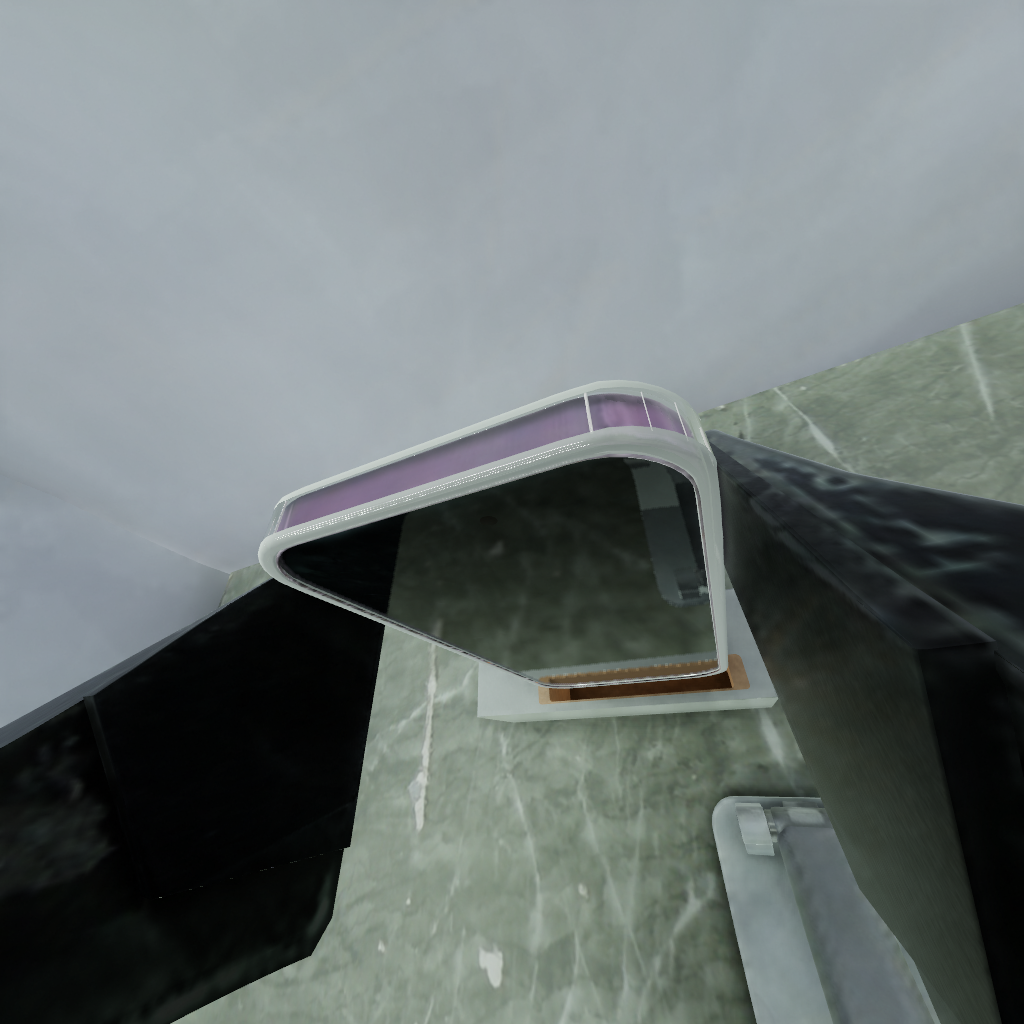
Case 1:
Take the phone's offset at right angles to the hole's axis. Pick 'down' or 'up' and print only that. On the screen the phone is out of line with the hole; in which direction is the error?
up
